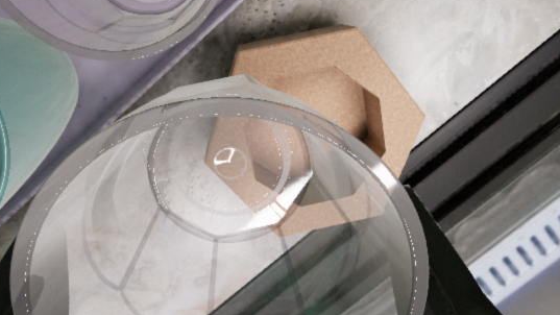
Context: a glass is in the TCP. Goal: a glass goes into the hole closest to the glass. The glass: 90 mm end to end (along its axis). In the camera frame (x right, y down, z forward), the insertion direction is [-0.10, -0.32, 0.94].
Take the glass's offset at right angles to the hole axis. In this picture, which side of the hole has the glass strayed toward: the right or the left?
It has strayed toward the left.
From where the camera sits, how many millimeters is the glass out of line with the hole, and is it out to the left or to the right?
38 mm, to the left
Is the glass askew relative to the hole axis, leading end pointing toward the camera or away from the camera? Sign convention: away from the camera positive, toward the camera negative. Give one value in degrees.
-0.7
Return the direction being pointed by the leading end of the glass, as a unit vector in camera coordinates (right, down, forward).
[-0.11, -0.33, 0.94]
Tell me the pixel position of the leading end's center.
(230, 160)
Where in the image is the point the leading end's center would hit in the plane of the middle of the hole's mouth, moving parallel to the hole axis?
(230, 125)
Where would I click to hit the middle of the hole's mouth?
(316, 139)
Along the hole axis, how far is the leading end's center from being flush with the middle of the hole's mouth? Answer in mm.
55 mm
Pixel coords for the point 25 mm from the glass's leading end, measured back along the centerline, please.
(230, 184)
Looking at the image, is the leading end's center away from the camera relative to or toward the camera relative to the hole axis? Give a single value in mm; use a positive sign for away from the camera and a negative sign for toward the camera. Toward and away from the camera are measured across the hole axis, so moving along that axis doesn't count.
-21
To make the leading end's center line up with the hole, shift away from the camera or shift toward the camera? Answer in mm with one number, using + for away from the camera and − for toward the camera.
21
